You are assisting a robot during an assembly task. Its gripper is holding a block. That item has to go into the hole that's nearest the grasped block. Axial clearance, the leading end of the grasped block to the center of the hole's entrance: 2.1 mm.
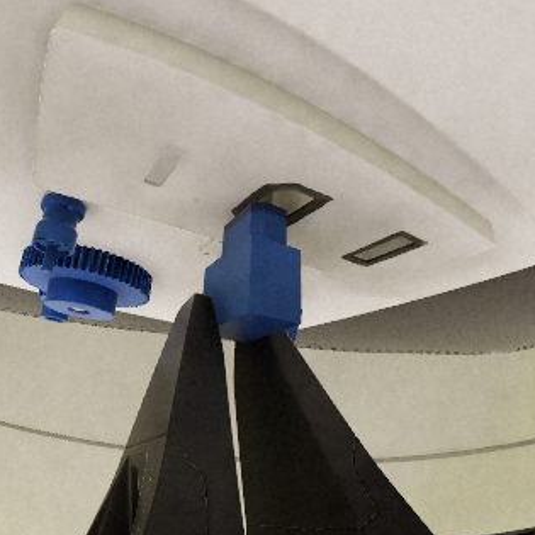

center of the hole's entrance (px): x=275, y=209
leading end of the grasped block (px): x=251, y=220
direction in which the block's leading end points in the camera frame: [0.03, -0.91, 0.40]
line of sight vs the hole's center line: 60 degrees
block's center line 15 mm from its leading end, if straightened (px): x=247, y=281
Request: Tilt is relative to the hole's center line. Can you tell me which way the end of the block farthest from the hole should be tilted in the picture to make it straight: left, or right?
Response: Left
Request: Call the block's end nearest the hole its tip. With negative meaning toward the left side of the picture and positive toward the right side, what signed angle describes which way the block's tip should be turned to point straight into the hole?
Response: +2°
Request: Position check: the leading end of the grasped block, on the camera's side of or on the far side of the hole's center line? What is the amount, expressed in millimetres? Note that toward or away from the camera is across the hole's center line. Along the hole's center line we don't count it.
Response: 2 mm to the far side
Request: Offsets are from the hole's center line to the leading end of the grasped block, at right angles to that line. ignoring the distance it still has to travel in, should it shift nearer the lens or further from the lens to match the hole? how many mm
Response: nearer the lens, 2 mm
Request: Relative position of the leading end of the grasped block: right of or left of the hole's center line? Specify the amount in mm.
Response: 5 mm left
